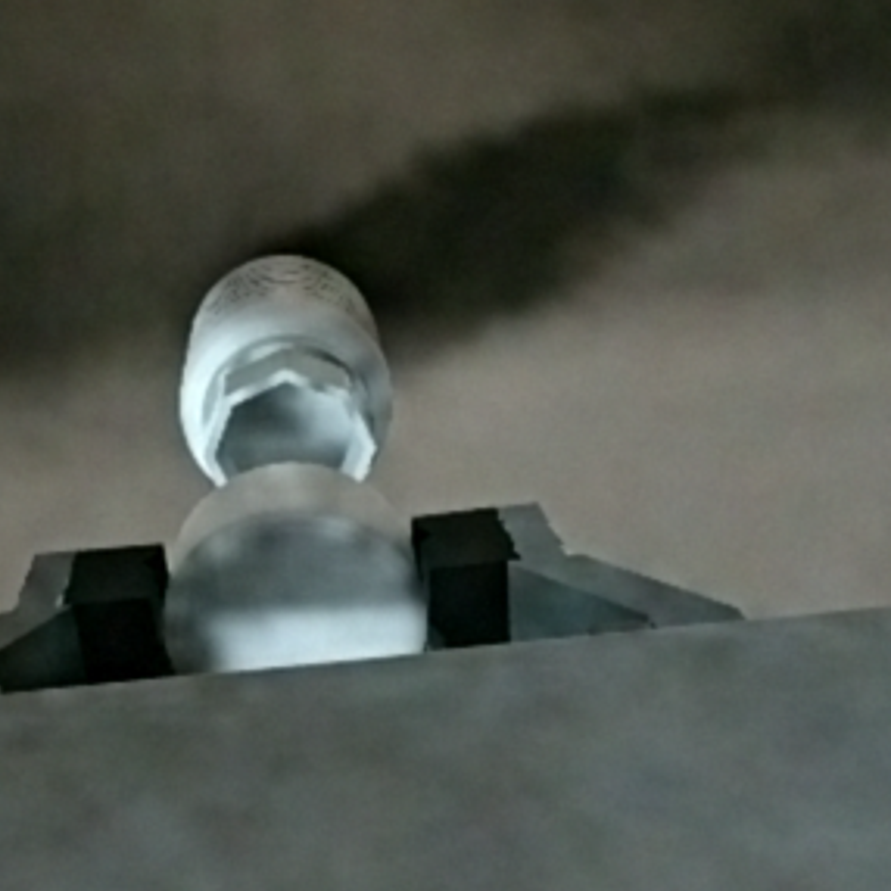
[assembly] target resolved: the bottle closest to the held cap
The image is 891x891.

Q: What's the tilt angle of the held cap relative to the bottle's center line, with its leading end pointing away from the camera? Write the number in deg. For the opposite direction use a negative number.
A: +1
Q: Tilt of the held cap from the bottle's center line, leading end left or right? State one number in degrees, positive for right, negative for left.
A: +1
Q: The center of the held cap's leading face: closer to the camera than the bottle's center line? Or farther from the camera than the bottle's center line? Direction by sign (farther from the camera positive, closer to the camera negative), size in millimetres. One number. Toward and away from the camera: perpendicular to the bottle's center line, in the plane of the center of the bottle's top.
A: +4
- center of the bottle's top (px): (288, 453)
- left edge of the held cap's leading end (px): (171, 580)
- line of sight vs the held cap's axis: 27 degrees
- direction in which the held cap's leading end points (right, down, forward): [0.00, -0.44, 0.90]
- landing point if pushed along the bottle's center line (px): (289, 479)
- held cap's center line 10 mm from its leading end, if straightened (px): (295, 616)
